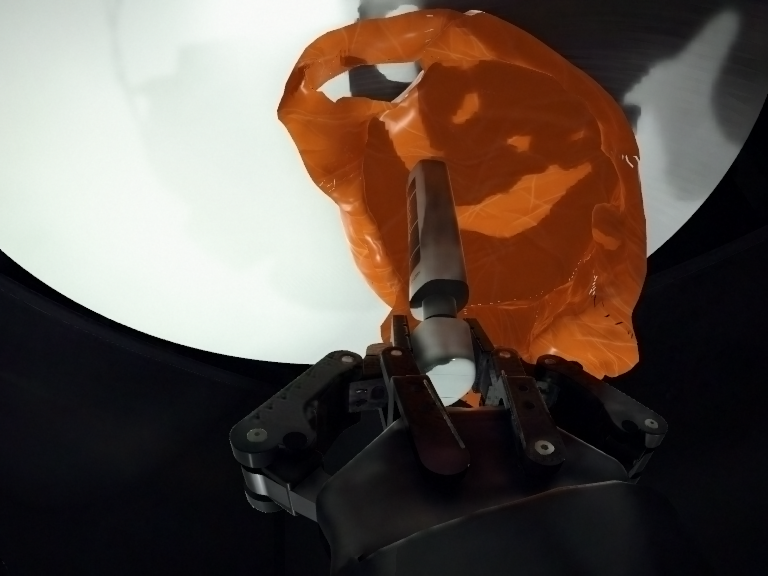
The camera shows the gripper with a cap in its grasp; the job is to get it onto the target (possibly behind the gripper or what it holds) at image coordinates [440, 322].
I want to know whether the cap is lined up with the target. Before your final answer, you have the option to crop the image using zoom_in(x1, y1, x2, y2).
zoom_in(370, 260, 530, 420)
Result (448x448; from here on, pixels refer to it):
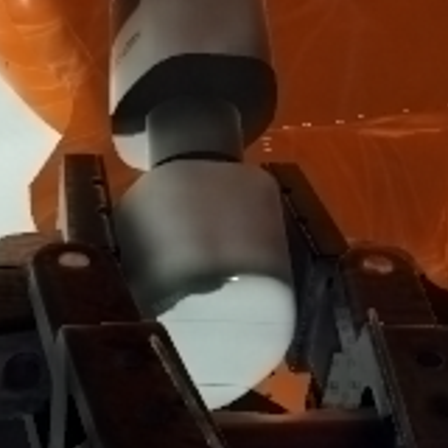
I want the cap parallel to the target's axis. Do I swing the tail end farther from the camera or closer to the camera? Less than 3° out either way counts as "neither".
Farther
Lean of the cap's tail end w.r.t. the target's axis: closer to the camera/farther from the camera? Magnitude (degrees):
13.2° closer
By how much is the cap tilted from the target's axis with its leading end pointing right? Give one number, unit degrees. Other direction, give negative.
-2.1
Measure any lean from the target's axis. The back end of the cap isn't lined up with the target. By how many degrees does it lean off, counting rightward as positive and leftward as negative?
+2.1°
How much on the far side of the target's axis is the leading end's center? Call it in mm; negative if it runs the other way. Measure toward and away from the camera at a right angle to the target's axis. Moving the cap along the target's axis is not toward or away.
-8
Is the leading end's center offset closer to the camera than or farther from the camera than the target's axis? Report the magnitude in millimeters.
8 mm closer
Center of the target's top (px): (196, 174)
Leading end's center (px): (186, 246)
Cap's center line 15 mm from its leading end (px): (193, 322)
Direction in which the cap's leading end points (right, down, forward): [0.02, -0.70, 0.71]
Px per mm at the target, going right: 5.4
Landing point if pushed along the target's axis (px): (181, 155)
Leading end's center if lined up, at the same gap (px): (202, 262)
